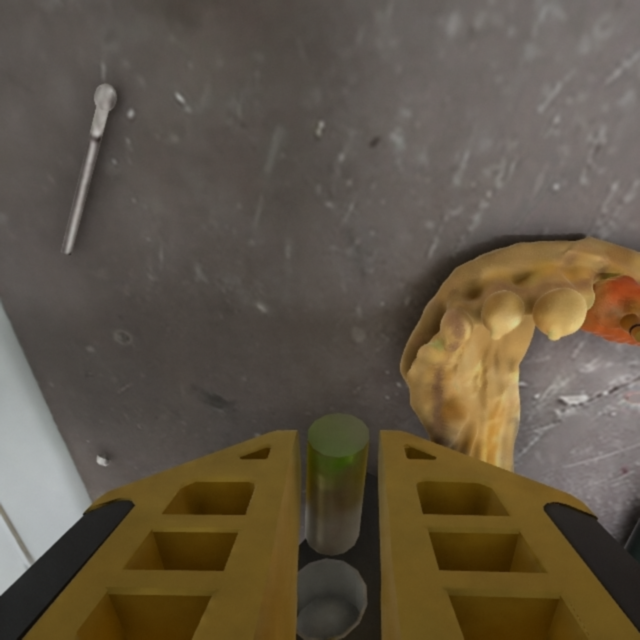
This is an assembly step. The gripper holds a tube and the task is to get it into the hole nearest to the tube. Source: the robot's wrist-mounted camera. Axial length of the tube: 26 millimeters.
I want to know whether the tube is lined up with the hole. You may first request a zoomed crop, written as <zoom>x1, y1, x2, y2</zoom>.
<zoom>140, 350, 430, 640</zoom>
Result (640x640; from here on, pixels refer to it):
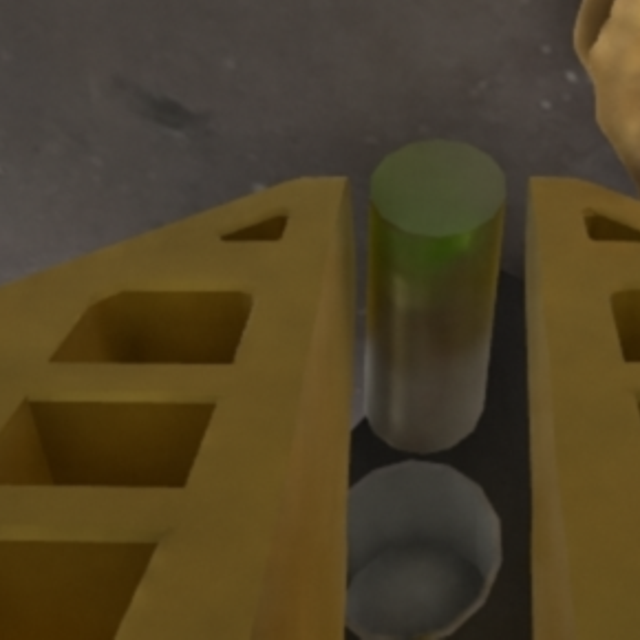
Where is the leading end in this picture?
(423, 398)
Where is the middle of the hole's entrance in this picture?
(409, 546)
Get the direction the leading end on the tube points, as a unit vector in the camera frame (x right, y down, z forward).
[-0.03, 0.87, 0.49]
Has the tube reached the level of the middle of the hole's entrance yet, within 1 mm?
No
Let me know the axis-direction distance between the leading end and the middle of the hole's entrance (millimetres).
11 mm
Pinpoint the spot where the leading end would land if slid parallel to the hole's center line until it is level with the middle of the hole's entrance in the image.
(428, 473)
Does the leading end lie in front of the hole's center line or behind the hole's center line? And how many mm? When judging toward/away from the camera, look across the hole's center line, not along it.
Behind, 7 mm
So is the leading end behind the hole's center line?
Yes
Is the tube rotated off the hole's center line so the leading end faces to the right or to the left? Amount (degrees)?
Left, 5 degrees
